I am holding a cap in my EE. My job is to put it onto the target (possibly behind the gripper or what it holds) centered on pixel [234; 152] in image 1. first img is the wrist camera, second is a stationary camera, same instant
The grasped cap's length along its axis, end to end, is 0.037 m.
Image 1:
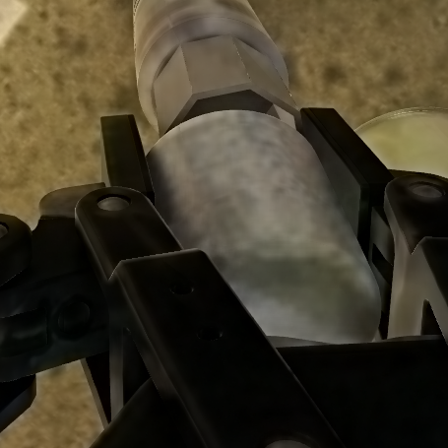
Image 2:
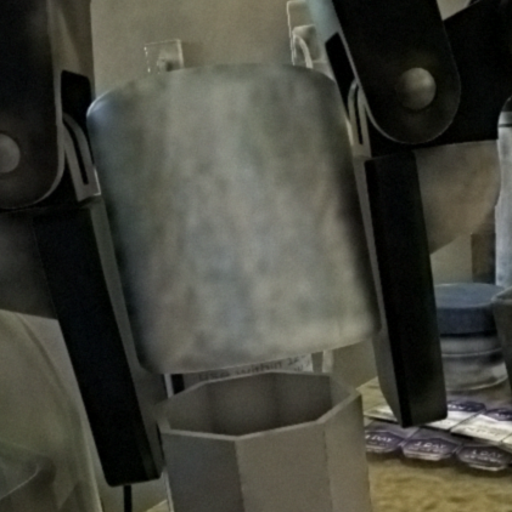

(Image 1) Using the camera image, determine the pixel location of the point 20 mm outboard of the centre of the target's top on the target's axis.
(250, 201)
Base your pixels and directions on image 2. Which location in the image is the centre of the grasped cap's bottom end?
(266, 352)
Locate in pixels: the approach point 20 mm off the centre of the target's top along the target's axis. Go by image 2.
(238, 261)
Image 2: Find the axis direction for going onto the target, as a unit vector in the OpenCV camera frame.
[0.06, 0.95, 0.32]
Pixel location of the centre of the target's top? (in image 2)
(256, 400)
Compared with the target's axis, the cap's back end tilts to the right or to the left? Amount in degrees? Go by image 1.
0 degrees
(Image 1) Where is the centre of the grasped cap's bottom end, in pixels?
(226, 181)
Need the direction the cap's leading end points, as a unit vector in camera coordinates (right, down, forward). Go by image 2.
[0.15, 0.98, 0.15]
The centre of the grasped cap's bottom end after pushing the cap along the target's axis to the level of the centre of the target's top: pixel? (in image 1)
(223, 167)
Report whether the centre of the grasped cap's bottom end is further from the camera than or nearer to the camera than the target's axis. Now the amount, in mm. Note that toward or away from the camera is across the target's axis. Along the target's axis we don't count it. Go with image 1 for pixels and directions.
further, 2.4 mm
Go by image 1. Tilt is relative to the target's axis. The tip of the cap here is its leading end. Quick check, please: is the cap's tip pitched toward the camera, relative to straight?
Yes
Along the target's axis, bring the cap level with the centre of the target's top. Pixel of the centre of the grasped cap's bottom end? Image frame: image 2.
(271, 391)
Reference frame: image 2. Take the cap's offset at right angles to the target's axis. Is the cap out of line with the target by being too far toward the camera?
No
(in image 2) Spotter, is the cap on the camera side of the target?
No
